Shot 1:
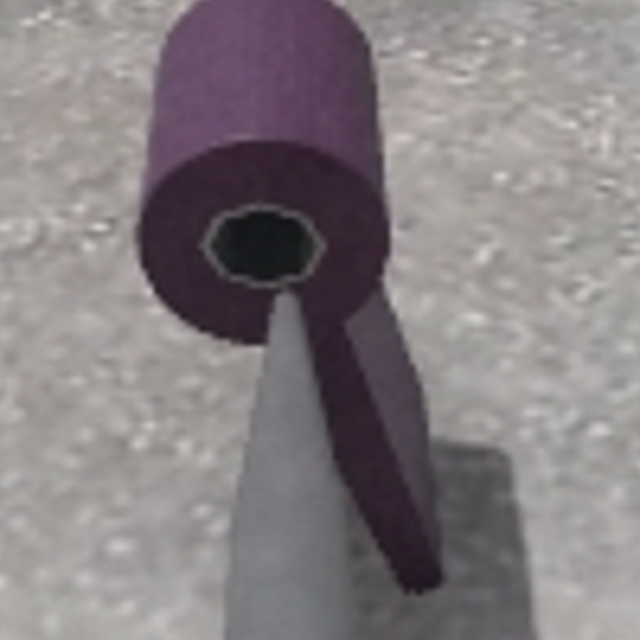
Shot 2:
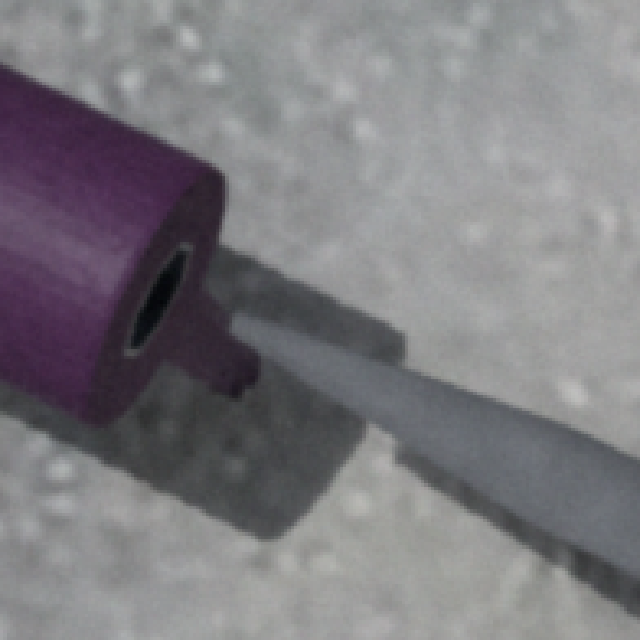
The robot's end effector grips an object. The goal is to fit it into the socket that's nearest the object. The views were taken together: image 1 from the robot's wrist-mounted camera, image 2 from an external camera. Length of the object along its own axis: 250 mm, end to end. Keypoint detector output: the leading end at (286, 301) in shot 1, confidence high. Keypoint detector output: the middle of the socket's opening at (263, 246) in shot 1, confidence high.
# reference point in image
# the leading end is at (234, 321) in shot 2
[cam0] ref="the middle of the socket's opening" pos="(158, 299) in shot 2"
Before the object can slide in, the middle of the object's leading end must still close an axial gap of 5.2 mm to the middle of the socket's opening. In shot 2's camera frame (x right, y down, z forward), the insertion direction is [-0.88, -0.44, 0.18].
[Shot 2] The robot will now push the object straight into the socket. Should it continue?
No. Shift the object 1.0 mm down in the image and 2.4 mm closer to the camera. Then slide it straight in.
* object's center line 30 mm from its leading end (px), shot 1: (287, 576)
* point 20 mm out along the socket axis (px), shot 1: (261, 404)
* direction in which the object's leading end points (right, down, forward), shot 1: [0.00, -0.52, 0.86]
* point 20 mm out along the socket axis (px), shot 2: (405, 419)
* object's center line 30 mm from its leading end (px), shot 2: (606, 502)
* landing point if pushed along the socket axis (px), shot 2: (171, 290)
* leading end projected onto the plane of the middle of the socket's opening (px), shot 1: (286, 263)
